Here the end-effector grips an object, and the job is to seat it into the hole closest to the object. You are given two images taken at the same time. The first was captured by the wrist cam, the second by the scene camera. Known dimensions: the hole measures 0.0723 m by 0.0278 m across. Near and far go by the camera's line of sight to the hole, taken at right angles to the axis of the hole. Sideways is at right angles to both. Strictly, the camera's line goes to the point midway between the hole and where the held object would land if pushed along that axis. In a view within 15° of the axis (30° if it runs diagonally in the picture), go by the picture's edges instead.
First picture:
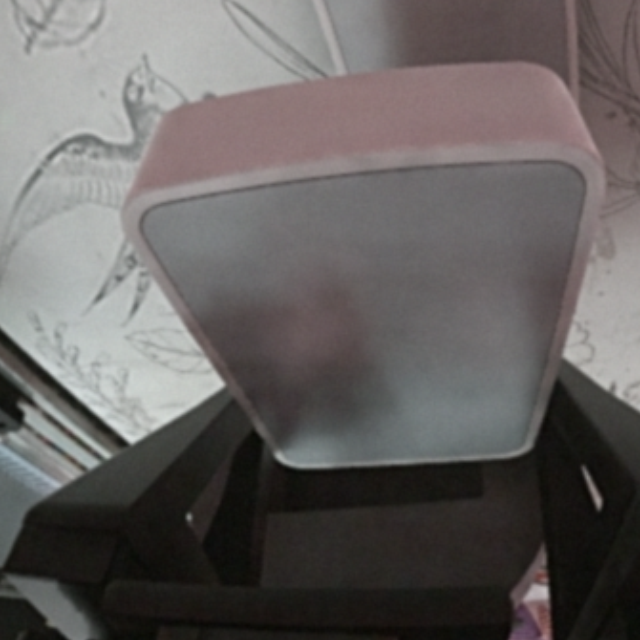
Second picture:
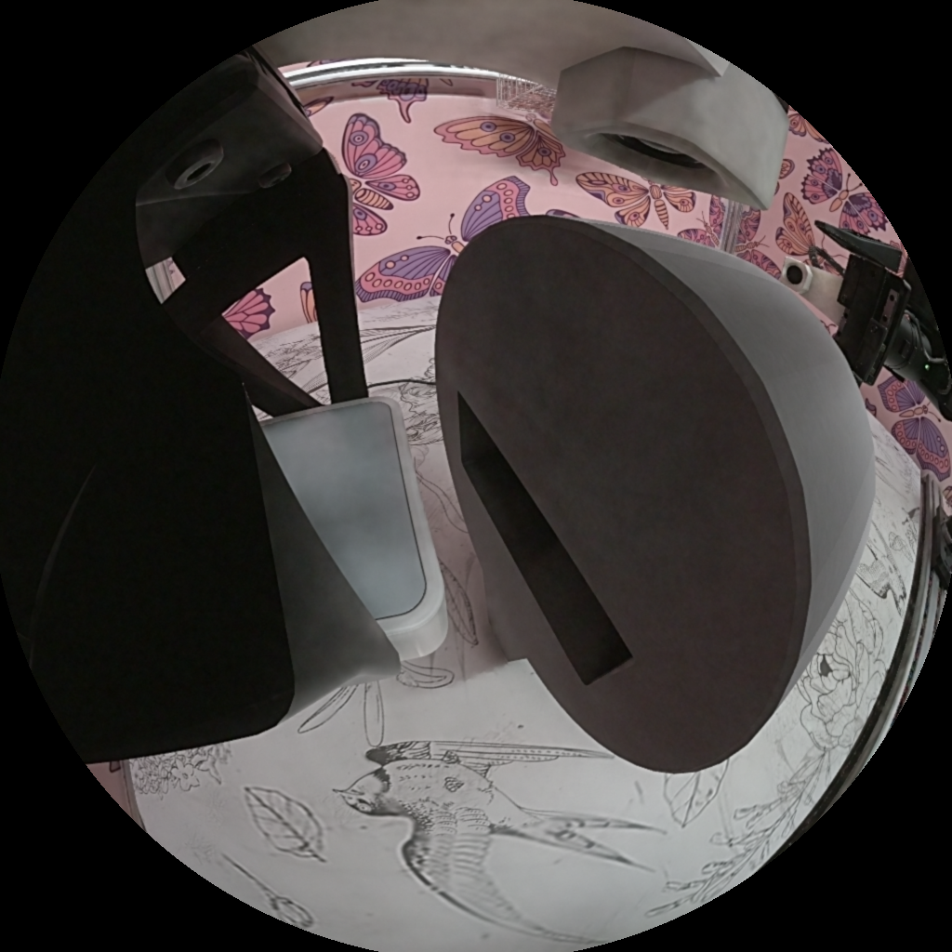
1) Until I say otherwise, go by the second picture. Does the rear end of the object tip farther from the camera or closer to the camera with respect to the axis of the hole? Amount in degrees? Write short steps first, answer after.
Leading end at (420, 503)
20 mm back along its center line: (339, 518)
If it were straight, that would be at (341, 528)
The difference has a component of 0.3 px farther from the camera
At about 0.8 px/mm, that's 0.3 / 0.8 = 0.4 mm
Its rear end leans asin(0.4 / 20) = 1° that way, so its leading end points closer to the camera
So: 1° farther
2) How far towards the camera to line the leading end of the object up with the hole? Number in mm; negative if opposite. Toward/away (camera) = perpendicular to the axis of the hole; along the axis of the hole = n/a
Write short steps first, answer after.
The second picture: leading end at (420, 503), hole at (518, 529)
The first picture: leading end at (405, 427), hole at (361, 464)
Let g be the gap along the axis, d the offset away from the second picture's camera, and s the offset downward in the second picture
s ≈ -12.9 mm
In the second picture it looks 19.7 mm out along the axis: 0.95 g + 0.32 d + 0.03 s = 19.7
In the first picture it looks 15.5 mm across the axis (right is positive): 0.89 d - 0.46 s = 15.5
Solving: g = 17.5 mm, d = 10.7 mm
So: 10.7
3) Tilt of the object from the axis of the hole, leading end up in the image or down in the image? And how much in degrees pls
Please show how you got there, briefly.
Leading end at (420, 503)
20 mm back along its center line: (339, 518)
If it were straight, that would be at (341, 528)
The difference has a component of 9.7 px up in the image
At about 4.2 px/mm, that's 9.7 / 4.2 = 2.3 mm
Its rear end leans asin(2.3 / 20) = 7° that way, so its leading end points down in the image
So: 7° down
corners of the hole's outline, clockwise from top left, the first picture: (256, 435), (476, 411), (483, 497), (248, 514)
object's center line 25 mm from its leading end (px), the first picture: (397, 382)
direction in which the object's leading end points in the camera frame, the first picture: [0.17, 0.44, 0.88]
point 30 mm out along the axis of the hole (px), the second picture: (385, 576)
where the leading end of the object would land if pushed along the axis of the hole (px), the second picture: (487, 481)
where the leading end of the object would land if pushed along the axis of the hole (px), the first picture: (415, 453)
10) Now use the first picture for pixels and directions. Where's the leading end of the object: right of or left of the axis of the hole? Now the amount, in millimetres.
16.1 mm right
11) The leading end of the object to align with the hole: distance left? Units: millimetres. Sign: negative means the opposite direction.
16.1
